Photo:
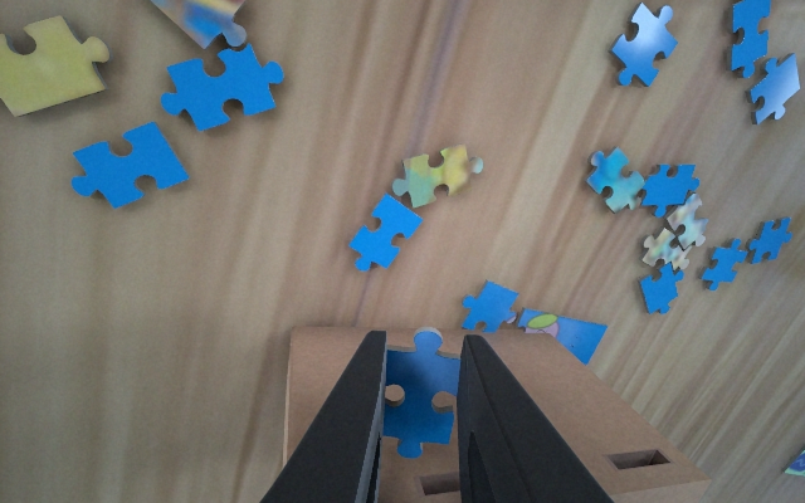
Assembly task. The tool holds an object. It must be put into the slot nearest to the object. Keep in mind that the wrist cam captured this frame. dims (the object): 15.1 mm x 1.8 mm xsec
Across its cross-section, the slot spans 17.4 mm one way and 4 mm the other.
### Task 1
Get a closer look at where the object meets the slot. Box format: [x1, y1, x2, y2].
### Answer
[230, 153, 580, 503]
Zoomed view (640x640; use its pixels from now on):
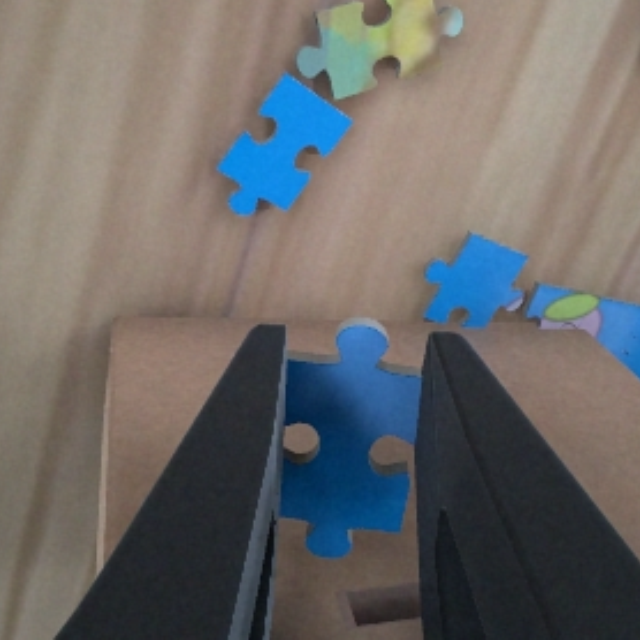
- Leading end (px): (326, 551)
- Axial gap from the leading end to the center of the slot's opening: 0.0049 m

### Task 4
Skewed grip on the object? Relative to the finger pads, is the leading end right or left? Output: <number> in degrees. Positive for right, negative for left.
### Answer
-5

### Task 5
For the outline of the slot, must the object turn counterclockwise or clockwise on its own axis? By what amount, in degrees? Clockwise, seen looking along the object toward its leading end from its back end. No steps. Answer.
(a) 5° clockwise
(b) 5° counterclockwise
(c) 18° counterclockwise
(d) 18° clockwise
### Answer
c

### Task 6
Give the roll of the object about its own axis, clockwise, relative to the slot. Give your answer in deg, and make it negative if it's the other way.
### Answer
18
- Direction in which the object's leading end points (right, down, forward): [-0.12, 0.94, 0.32]

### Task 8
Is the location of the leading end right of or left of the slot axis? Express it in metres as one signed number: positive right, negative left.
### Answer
-0.0116

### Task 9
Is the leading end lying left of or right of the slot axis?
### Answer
Left
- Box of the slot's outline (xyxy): [345, 577, 494, 626]
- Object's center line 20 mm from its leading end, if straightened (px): (361, 407)
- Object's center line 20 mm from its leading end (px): (350, 405)
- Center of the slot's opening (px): (420, 600)

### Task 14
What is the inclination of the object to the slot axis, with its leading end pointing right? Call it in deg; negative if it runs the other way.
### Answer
3

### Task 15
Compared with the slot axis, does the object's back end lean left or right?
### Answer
Left
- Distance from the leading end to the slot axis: 0.0121 m
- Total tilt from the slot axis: 3°
